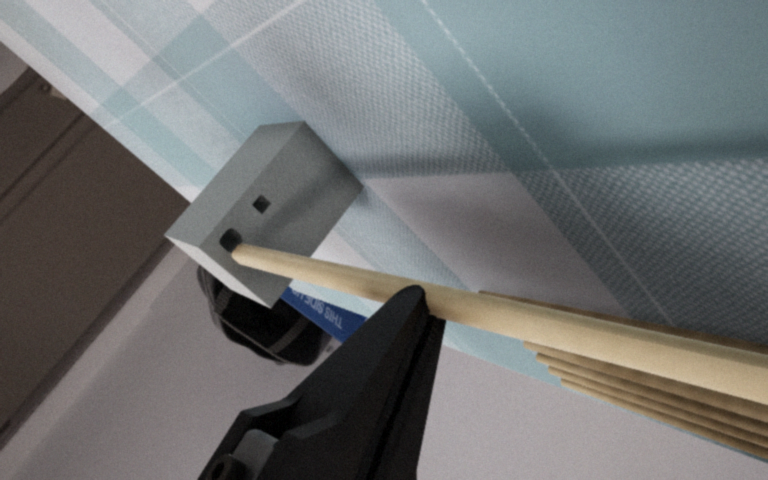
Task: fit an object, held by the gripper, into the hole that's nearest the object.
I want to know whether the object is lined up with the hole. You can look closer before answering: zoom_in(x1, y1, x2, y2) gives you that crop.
zoom_in(200, 200, 300, 300)
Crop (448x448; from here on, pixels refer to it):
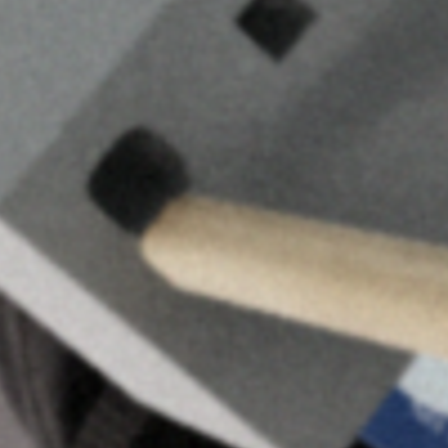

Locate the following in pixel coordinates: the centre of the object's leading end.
x=184, y=241

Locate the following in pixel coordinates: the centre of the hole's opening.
x=140, y=182

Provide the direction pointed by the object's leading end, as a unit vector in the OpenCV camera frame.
[-0.55, -0.07, 0.83]

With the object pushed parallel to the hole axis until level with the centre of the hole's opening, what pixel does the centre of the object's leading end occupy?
x=171, y=236

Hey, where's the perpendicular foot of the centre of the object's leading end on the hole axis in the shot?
x=153, y=185

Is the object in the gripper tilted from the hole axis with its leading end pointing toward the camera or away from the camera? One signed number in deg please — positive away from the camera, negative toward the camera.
2

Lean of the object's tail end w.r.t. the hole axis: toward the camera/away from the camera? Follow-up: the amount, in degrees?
toward, 2 deg

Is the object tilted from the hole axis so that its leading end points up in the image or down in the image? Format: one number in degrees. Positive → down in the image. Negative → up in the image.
2

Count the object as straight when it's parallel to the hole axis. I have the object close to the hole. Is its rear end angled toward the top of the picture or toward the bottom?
Top

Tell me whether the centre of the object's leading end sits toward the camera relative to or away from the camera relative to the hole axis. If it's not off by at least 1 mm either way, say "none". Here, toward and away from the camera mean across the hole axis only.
away

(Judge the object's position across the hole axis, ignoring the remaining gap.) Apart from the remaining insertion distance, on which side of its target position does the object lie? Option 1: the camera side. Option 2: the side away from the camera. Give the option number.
2
